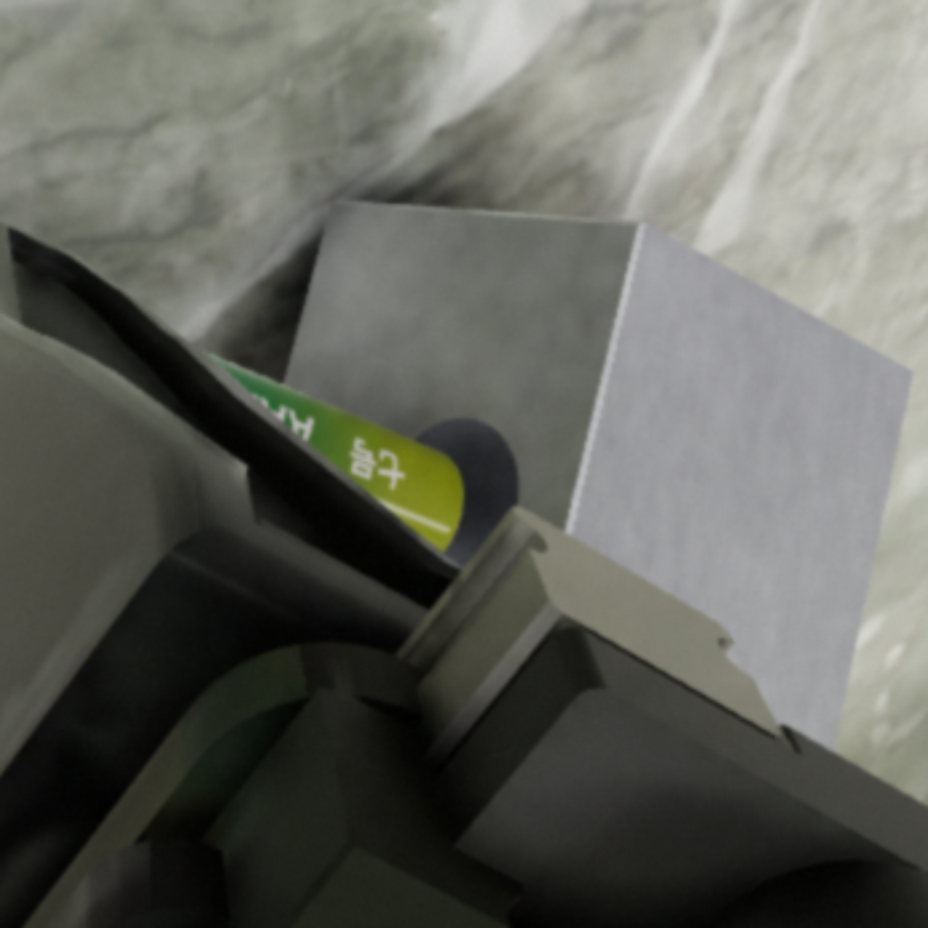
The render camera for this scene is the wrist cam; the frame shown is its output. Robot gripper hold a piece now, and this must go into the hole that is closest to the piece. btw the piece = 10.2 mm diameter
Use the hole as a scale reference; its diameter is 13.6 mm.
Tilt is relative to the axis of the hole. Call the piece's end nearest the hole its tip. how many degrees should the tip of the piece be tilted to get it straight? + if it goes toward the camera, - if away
-9.1°

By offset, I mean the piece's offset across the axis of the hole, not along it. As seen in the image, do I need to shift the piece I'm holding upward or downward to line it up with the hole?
upward

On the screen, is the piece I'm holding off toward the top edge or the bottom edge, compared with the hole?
bottom
